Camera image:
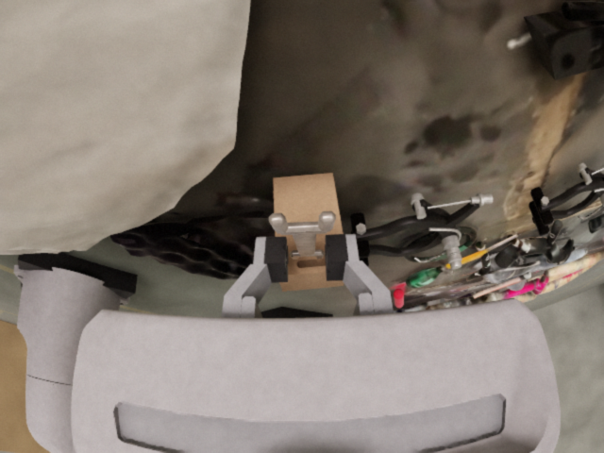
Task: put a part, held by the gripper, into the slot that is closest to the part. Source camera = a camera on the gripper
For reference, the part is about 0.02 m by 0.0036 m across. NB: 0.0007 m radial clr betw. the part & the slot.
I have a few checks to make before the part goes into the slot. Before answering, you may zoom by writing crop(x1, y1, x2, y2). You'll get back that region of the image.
crop(230, 160, 360, 290)
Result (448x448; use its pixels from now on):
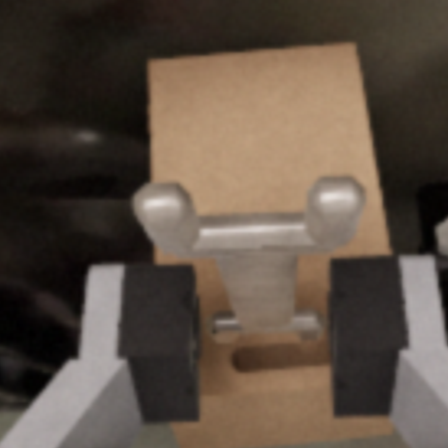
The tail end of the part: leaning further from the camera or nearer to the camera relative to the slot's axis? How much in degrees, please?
15 deg nearer
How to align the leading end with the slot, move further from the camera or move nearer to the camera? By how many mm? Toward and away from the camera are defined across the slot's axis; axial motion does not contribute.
4.1 mm nearer
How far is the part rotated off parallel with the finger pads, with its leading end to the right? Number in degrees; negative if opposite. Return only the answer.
0
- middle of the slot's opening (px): (290, 355)
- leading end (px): (267, 332)
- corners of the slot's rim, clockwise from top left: (229, 348), (347, 337), (351, 362), (231, 373)
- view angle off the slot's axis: 21 deg
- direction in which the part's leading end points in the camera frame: [0.03, 0.21, 0.98]
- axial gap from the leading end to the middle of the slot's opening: 1.1 mm
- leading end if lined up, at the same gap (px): (290, 353)
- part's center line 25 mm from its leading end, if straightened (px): (263, 273)
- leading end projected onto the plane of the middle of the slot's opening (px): (267, 334)
